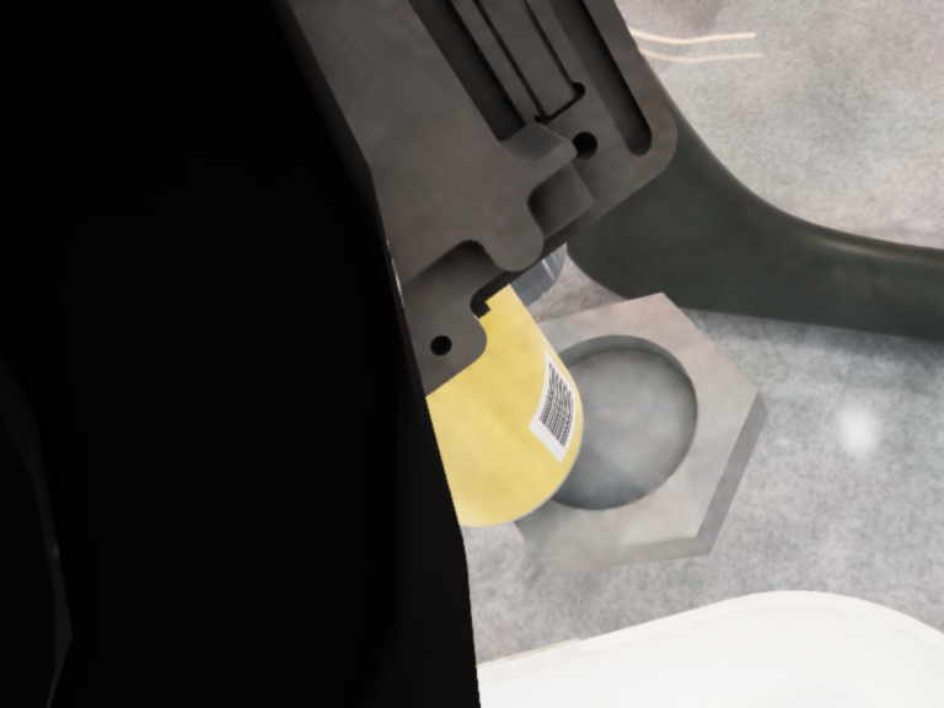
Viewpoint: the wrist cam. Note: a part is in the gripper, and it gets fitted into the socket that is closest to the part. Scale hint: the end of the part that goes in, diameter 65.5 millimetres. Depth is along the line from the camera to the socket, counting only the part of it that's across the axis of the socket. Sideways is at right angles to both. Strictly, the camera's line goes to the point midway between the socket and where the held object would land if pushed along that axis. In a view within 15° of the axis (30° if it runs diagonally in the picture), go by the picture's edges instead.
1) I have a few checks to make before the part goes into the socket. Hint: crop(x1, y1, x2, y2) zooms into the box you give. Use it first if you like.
crop(380, 218, 870, 708)
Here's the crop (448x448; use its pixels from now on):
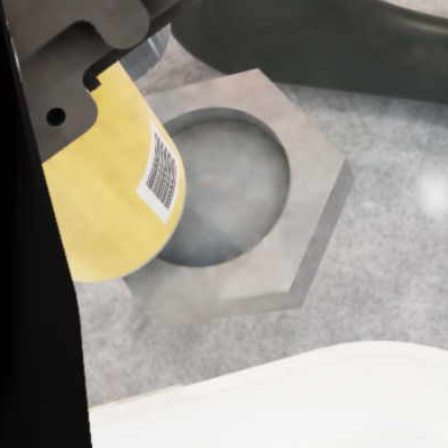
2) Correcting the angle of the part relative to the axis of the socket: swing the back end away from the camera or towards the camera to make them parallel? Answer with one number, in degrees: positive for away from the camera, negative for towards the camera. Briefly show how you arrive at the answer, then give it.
Bottom at [98, 194]
30 mm back along its center line: [66, 163]
If it were straight, that would be at [60, 158]
The difference has a component of 6.9 px towards the camera
At about 2.37 px/mm, that's 6.9 / 2.37 = 2.9 mm
Its back end leans asin(2.9 / 30) = 6° that way, so its bottom points away from the camera
Final answer: 6
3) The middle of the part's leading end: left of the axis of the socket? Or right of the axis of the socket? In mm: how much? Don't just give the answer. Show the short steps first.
Bottom at [98, 194], socket at [202, 183]
Gap along the axis ≈ 28.6 mm
Pushed straight in, it lands at [129, 222]
Its miss has a component of 80.4 px left
Scale that way ≈ 2.58 px/mm
Offset = 80.4 / 2.58 = 31.2 mm
Final answer: 31.2 mm left
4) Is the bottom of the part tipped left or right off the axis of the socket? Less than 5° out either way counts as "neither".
neither
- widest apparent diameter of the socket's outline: 175 px
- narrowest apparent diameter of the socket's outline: 152 px
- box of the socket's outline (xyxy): [122, 107, 290, 267]
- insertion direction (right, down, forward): [0.44, 0.46, 0.77]
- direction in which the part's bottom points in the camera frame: [0.37, 0.42, 0.83]
